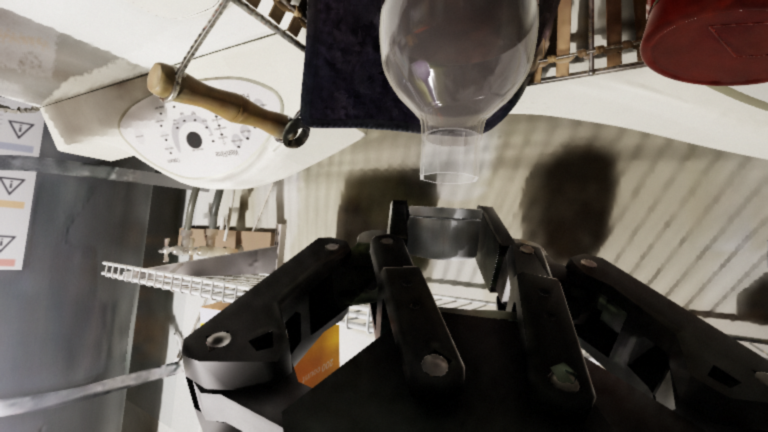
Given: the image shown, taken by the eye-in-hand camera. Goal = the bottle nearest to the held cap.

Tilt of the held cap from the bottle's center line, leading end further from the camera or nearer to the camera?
nearer
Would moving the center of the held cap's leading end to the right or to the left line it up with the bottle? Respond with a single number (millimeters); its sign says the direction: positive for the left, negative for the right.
-0.7
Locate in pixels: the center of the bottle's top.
(448, 178)
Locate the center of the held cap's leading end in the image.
(445, 207)
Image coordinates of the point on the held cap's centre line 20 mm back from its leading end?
(442, 253)
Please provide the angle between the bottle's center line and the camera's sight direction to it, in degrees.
78 degrees
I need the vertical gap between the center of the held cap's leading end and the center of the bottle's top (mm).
13.1 mm
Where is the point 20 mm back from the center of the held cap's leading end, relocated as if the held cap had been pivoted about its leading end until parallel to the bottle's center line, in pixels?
(442, 254)
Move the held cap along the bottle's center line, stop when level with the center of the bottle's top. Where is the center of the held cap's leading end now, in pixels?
(446, 177)
